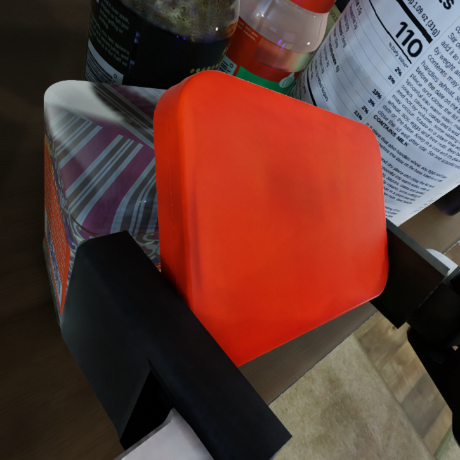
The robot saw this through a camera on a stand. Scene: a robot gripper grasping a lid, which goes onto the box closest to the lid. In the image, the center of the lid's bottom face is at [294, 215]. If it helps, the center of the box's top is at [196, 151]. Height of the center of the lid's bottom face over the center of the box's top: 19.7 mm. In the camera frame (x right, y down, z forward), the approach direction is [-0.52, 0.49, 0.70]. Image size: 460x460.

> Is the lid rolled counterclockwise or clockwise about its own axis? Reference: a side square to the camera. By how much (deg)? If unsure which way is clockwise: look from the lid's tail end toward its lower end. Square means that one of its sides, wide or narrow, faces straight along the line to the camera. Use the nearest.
clockwise, 1 degree
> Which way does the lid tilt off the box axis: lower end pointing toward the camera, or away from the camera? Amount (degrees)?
away, 10 degrees
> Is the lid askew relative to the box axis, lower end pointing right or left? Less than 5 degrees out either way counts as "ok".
left
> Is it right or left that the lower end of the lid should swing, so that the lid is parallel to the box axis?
right
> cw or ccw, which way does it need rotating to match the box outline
ccw
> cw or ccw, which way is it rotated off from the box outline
cw
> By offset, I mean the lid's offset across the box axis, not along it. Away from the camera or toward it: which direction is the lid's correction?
Away from the camera.
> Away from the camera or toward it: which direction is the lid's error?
Toward the camera.
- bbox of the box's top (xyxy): [35, 78, 316, 248]
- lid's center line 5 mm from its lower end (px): [313, 214]
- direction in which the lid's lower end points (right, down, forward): [-0.80, 0.05, 0.60]
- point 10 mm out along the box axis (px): [208, 127]
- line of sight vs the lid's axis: 51 degrees
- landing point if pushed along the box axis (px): [255, 254]
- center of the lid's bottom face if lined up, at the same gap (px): [221, 99]
